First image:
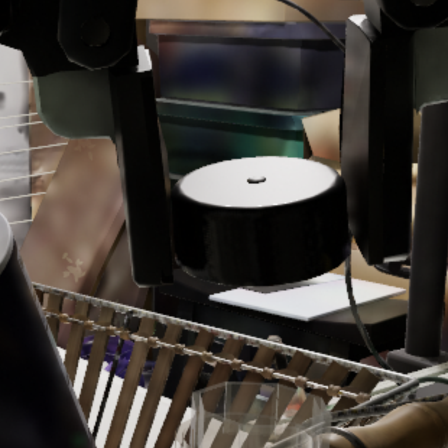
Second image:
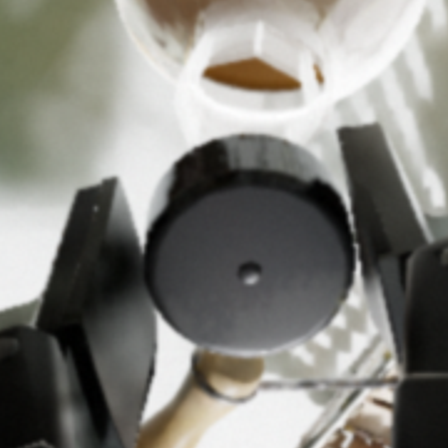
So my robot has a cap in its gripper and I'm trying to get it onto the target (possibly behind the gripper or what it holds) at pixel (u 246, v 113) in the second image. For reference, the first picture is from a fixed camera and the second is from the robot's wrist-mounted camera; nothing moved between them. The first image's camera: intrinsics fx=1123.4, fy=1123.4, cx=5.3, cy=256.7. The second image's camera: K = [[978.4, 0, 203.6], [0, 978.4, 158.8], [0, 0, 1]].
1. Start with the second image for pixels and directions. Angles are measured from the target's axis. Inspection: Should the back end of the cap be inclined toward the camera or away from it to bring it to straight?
The back end should be inclined 11° away from the camera.
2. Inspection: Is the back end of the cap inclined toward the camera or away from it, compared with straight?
The back end is inclined 11° toward the camera.
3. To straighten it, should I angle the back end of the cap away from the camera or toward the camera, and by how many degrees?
Away from the camera, 11 degrees
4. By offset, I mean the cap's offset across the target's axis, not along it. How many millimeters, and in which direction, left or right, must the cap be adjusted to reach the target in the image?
1.8 mm, left
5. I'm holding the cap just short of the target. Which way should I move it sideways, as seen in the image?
Left.
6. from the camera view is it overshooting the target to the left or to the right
to the right
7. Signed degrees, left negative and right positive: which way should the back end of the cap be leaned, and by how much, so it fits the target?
-3°
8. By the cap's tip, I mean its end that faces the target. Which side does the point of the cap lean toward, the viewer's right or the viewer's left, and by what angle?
The viewer's left, 3°
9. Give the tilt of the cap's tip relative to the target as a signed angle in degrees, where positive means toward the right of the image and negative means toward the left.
-3°
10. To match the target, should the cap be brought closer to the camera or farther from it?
Closer
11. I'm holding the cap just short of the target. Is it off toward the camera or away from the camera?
It's off away from the camera.
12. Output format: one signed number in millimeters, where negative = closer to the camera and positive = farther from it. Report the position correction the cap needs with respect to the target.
-2.4
